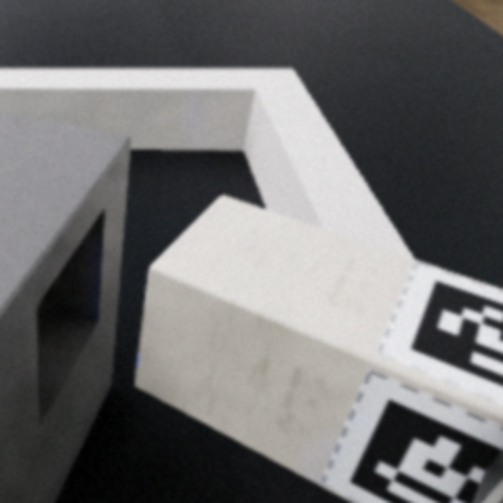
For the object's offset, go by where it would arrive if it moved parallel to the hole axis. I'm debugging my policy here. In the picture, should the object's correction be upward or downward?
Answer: Downward
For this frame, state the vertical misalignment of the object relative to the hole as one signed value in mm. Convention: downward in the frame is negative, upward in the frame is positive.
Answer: +10.8 mm
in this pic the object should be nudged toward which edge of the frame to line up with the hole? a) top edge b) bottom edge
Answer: b
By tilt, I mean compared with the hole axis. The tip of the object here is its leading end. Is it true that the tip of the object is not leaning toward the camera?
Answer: Yes
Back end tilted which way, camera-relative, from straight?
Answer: Toward the camera.
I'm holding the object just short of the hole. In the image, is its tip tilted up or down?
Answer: Up
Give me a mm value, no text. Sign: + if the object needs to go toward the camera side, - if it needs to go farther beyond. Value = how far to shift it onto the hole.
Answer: 8.8
